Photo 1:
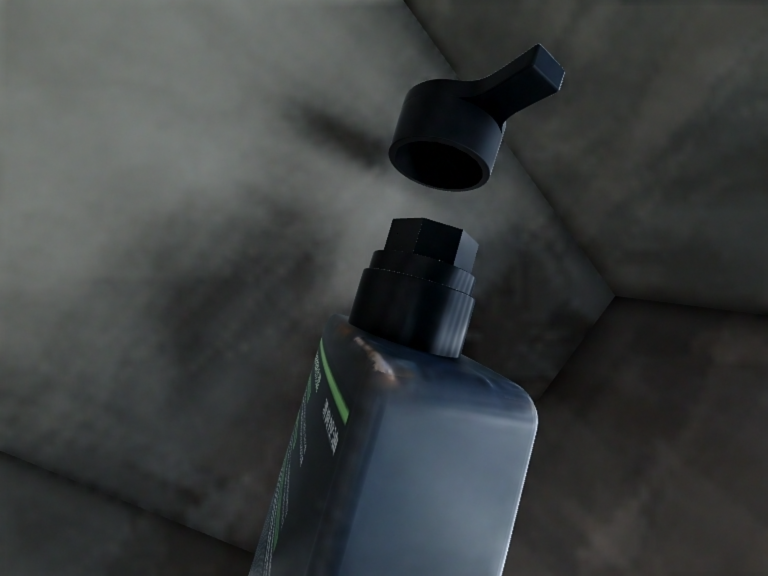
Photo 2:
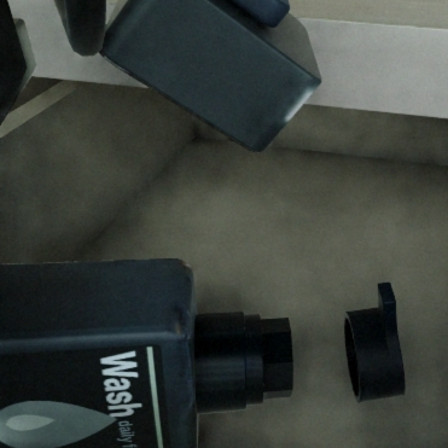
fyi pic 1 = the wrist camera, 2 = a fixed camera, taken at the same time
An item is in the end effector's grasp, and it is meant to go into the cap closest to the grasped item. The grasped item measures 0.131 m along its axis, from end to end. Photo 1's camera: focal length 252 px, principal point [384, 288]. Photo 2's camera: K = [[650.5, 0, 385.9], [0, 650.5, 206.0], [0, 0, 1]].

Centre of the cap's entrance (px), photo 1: [437, 168]
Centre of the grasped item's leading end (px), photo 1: [431, 236]
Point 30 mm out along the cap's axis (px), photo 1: [407, 265]
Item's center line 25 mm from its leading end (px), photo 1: [406, 323]
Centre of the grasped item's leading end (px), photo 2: [289, 356]
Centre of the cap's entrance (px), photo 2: [351, 356]
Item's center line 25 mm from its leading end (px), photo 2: [209, 362]
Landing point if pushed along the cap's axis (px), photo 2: [352, 347]
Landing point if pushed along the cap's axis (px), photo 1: [454, 163]

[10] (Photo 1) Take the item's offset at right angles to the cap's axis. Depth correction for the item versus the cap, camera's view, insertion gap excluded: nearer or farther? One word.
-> farther

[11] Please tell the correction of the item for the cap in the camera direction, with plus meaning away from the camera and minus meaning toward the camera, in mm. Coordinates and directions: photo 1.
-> +5.3 mm

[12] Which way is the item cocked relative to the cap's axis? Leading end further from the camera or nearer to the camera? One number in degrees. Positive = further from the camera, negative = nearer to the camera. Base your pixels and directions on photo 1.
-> 5

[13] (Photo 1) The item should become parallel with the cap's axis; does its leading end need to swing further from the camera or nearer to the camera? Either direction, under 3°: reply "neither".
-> Nearer

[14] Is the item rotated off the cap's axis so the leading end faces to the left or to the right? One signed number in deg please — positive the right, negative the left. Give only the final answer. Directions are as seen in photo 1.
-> -1

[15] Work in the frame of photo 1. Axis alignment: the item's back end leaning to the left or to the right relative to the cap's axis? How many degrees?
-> 1° right

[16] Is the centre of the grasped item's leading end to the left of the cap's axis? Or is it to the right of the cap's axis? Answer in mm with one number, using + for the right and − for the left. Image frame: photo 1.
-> 4.3
